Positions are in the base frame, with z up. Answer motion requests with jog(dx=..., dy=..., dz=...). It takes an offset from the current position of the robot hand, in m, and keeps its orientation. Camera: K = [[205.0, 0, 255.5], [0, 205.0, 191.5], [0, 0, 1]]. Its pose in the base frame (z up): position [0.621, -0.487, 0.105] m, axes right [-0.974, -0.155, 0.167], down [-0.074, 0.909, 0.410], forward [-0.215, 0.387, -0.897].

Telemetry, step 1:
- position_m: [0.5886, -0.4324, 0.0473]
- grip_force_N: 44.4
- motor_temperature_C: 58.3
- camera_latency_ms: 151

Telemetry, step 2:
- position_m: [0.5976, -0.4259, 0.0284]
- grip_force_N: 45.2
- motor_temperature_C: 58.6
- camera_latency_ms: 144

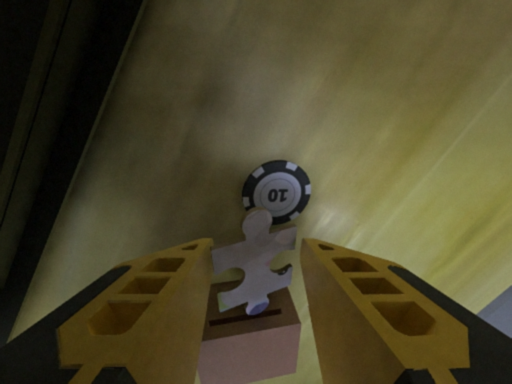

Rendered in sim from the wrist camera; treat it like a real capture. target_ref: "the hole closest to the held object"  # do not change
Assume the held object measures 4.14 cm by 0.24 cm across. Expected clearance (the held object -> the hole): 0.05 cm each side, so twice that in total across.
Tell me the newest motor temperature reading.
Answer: 58.6 C
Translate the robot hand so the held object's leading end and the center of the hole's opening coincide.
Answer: jog(dx=0.0060, dy=0.0035, dz=0.0005)
